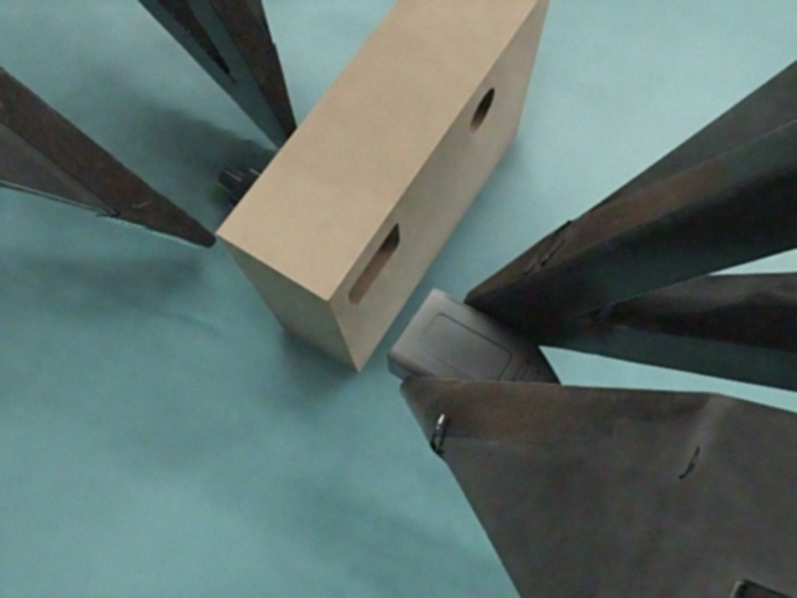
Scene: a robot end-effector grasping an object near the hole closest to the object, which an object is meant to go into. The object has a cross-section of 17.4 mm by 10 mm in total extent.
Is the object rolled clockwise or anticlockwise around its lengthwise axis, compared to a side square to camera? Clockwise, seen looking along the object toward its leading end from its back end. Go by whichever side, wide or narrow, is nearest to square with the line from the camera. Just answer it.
Clockwise

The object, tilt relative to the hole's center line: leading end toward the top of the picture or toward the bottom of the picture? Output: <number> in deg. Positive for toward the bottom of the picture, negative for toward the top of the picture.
1.1

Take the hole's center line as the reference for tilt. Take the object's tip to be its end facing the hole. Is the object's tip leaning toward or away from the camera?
It's leaning away from the camera.

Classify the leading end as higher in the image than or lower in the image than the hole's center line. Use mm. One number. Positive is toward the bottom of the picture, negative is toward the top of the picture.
7.3

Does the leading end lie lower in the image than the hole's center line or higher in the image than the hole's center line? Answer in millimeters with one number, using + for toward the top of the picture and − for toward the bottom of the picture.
-7.3

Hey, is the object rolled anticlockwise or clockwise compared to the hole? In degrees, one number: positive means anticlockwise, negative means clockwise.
-6.5

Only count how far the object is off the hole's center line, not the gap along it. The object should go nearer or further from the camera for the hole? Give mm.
Further, 9.4 mm.

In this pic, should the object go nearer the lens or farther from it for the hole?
Farther

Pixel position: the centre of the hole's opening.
(375, 266)

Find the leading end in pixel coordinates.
(409, 328)

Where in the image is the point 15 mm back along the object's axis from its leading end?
(475, 366)

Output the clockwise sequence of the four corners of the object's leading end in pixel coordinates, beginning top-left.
(432, 283), (432, 305), (385, 372), (383, 354)

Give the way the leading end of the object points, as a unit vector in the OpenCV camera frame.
[-0.84, -0.47, 0.27]

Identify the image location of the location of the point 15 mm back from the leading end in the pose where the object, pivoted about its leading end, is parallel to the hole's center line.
(475, 368)

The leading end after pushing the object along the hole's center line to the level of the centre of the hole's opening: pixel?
(346, 291)
